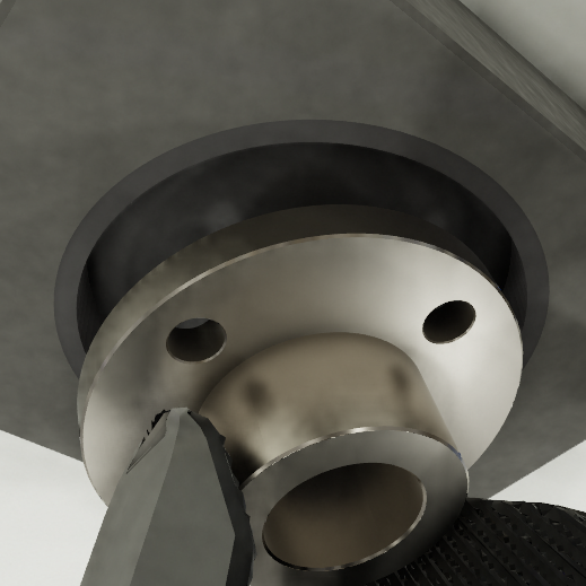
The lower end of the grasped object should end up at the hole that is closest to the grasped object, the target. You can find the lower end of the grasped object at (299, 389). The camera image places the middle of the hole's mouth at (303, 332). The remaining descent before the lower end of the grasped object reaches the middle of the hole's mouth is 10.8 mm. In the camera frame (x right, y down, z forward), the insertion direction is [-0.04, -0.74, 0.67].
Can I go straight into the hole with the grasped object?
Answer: Not yet. Tilt the grasped object's back end 12 degrees left and 4 degrees away from the camera, pivoting on its leading end. Then guide it straight in.

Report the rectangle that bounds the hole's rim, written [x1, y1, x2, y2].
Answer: [76, 143, 527, 462]

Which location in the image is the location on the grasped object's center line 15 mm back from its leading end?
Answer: (330, 475)

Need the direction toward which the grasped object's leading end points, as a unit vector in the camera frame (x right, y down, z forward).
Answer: [-0.24, -0.67, 0.70]

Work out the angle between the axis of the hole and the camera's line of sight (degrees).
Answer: 46

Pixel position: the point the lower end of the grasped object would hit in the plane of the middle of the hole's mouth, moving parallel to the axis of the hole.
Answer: (297, 330)
